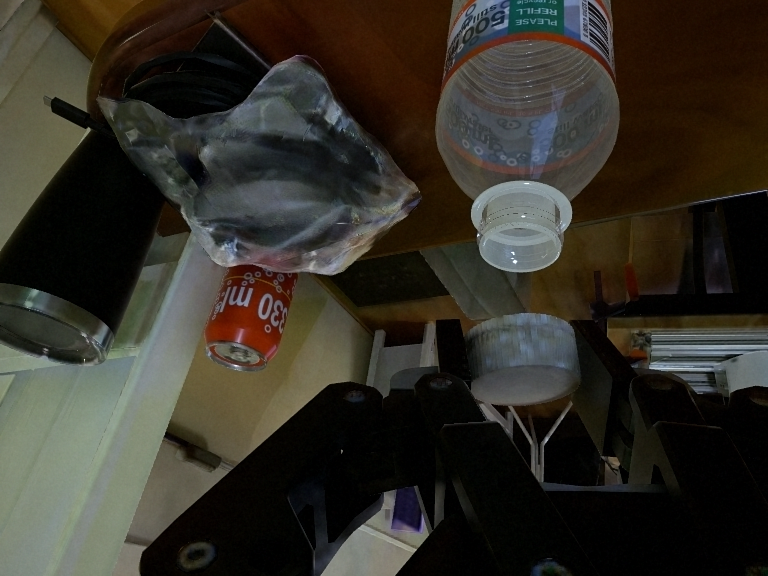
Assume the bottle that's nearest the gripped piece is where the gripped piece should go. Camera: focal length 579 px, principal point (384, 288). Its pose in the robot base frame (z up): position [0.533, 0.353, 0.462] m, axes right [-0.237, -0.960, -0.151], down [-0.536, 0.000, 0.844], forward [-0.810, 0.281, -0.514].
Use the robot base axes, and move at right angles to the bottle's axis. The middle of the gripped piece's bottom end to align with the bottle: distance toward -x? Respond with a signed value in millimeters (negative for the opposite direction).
4
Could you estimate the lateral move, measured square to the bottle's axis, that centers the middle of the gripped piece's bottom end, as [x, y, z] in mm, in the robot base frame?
[-4.0, 0.6, 0.0]
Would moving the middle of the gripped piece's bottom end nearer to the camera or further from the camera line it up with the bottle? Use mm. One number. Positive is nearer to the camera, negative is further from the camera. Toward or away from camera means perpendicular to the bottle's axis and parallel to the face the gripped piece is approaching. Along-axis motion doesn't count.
-4
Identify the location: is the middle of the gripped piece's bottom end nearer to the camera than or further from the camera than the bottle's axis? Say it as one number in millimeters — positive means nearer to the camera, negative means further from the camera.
4
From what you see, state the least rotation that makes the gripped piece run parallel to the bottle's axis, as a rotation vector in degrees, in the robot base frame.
[-8, 2, 0]
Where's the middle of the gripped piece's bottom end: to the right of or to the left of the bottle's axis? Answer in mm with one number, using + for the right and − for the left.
0
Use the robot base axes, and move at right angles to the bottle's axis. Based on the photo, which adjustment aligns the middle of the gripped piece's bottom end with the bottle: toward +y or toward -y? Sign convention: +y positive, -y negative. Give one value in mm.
1
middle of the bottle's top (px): (519, 250)
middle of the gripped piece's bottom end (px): (517, 338)
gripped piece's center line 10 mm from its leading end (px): (521, 371)
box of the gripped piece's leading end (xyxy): [462, 311, 573, 360]
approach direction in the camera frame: [0.15, -0.84, 0.51]
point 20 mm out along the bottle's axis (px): (517, 305)
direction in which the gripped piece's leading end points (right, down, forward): [0.00, -0.85, 0.52]
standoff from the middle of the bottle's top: 33 mm
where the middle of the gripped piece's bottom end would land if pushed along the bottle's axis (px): (520, 242)
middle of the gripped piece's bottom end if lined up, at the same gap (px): (515, 344)
